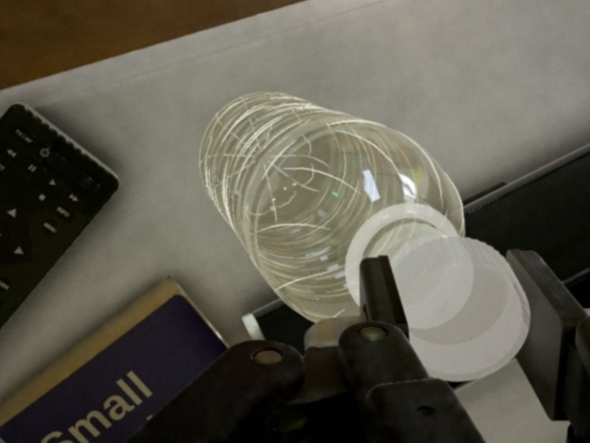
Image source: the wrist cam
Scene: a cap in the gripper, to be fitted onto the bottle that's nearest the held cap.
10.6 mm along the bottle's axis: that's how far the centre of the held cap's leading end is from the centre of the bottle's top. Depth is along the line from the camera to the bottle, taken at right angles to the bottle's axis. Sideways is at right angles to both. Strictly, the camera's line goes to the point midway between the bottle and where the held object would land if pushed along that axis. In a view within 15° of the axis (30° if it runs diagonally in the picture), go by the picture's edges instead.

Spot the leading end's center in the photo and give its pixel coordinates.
[450, 295]
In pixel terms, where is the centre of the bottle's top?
[428, 282]
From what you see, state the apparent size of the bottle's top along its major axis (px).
101
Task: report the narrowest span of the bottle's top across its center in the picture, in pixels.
86
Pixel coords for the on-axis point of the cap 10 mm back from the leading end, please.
[459, 317]
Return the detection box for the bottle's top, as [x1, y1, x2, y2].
[382, 233, 474, 329]
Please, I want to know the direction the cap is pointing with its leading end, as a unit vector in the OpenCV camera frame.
[0.00, -0.37, 0.93]
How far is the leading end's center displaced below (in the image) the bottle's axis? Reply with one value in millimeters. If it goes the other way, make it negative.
-1
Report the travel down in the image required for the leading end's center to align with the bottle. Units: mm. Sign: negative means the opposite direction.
1
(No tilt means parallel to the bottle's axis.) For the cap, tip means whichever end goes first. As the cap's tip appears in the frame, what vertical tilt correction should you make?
Tip tilted down
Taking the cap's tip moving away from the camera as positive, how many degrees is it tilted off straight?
7.9°
